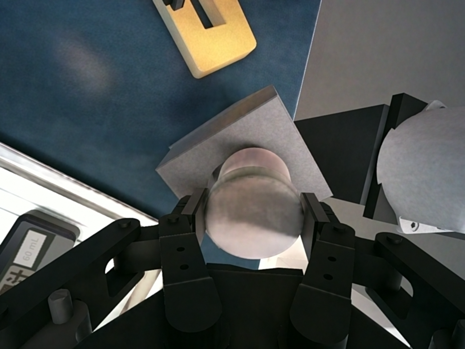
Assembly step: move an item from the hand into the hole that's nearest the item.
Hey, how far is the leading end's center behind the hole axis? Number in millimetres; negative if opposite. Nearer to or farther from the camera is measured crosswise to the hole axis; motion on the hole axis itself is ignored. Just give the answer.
-14.1
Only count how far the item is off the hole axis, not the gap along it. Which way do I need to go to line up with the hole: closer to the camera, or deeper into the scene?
Deeper into the scene.
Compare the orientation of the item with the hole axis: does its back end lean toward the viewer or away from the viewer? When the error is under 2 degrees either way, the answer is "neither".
neither
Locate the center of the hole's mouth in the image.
(243, 190)
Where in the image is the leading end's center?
(254, 179)
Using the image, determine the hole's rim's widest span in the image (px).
72 px
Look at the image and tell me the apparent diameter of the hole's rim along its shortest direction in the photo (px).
63 px
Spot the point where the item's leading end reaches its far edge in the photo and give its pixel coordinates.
(253, 208)
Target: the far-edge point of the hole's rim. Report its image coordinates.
(242, 220)
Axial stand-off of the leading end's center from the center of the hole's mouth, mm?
9.1 mm
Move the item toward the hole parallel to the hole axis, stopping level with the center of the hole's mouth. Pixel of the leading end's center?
(254, 173)
